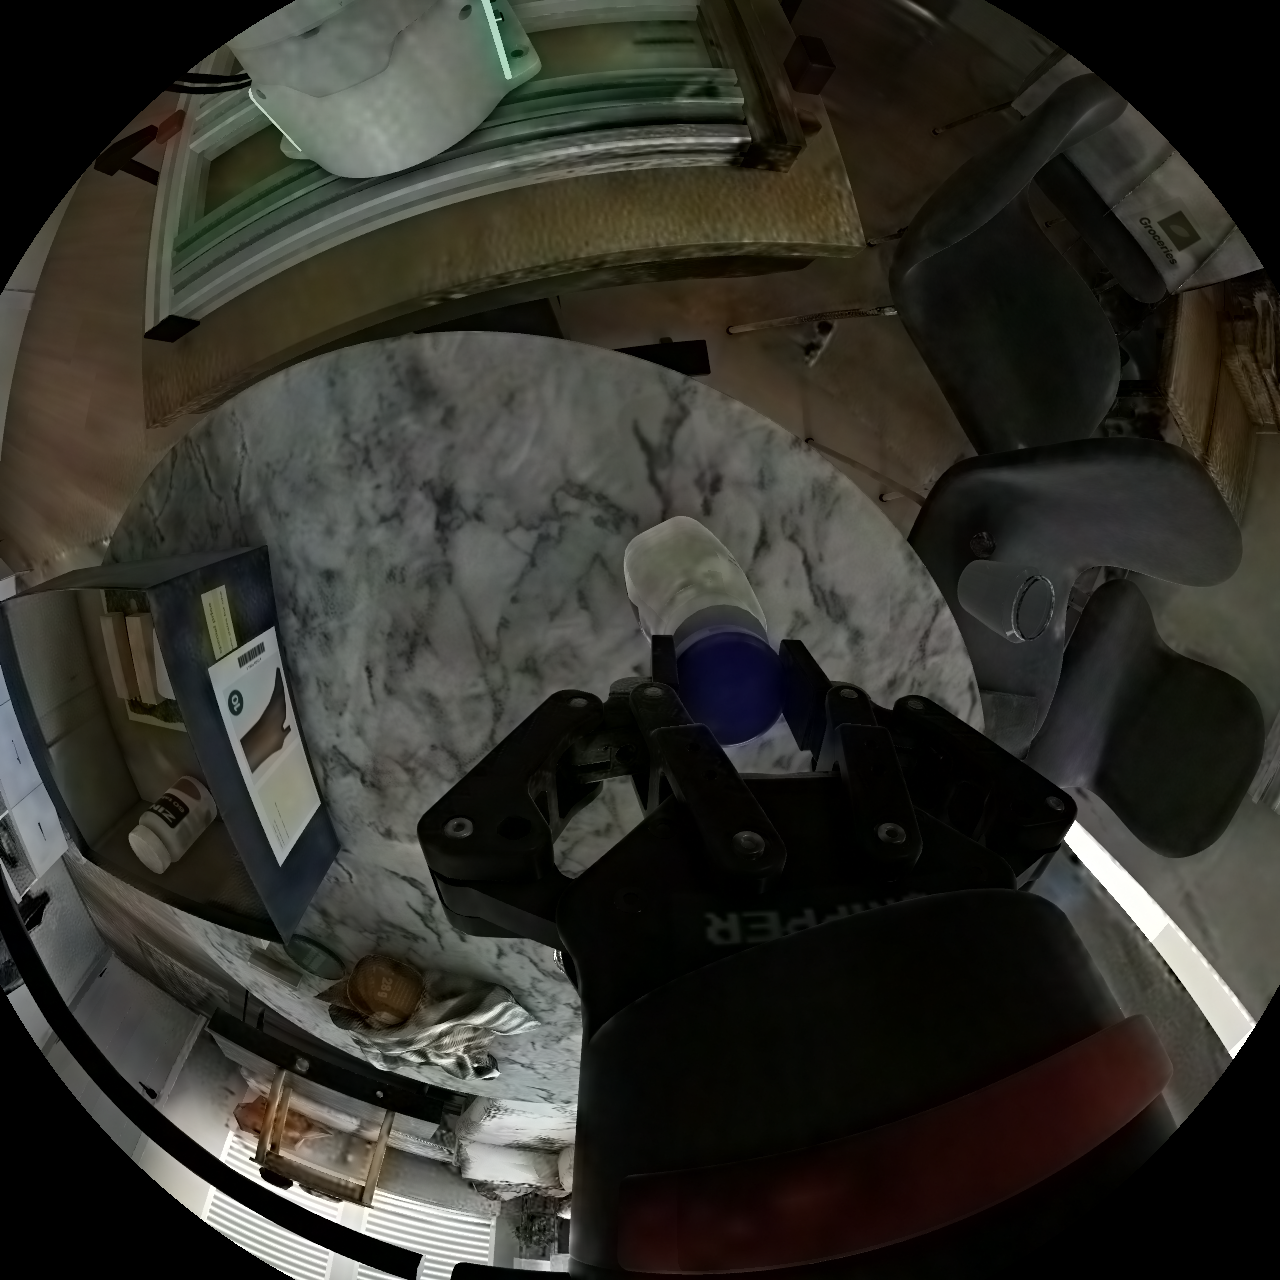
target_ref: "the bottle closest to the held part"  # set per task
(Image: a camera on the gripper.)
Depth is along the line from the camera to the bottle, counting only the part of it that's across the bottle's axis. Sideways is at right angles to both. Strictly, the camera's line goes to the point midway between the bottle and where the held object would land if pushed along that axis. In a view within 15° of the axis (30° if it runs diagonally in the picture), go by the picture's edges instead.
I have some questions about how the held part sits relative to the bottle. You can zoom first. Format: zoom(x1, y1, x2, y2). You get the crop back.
zoom(630, 610, 870, 850)
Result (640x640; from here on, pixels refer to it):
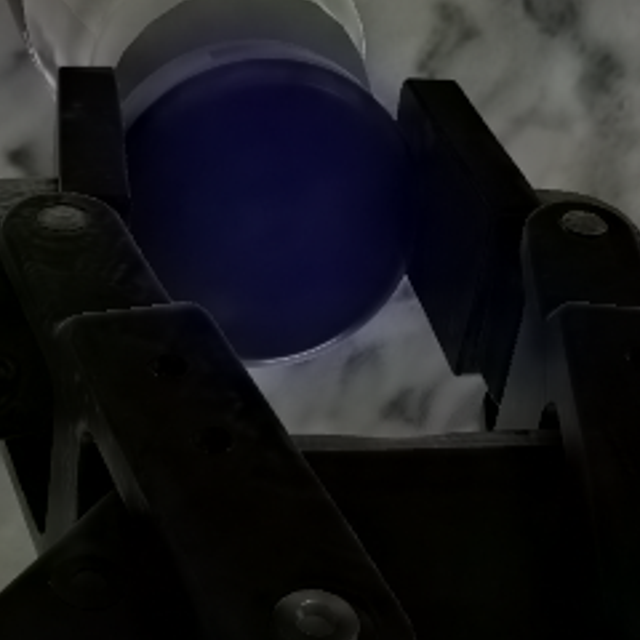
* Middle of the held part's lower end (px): (244, 184)
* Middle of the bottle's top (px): (239, 116)
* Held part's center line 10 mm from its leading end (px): (257, 206)
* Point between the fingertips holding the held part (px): (251, 137)
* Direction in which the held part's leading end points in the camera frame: [0.01, -0.20, 0.98]
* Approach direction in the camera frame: [-0.05, -0.34, 0.94]
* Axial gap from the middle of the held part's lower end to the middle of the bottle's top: 4.5 mm
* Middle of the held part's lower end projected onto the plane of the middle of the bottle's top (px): (238, 170)
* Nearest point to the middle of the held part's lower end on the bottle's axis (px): (246, 129)
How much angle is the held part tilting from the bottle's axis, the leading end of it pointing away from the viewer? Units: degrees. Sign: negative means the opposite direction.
8.5
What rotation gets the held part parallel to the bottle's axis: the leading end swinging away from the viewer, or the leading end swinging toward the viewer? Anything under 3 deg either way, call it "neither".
Toward
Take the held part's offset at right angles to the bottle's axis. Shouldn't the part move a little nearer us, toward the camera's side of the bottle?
Yes
